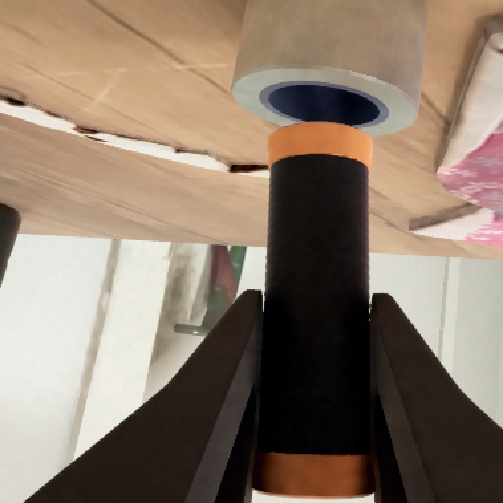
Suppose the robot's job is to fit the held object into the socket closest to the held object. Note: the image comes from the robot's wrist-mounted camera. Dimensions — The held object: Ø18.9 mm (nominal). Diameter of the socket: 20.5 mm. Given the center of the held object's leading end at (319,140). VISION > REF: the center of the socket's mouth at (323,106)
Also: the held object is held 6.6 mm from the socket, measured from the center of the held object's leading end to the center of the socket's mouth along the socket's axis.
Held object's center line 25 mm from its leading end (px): (317,279)
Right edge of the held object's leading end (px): (372,142)
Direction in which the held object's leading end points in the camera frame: [0.02, -0.94, 0.35]
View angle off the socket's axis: 70.0°
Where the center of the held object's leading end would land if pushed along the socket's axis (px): (324,106)
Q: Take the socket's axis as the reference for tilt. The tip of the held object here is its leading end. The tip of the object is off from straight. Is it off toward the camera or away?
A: away
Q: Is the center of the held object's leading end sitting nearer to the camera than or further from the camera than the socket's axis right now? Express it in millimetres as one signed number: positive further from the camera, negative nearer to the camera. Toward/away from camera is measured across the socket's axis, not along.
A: -0.3
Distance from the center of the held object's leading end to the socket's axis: 0.4 mm
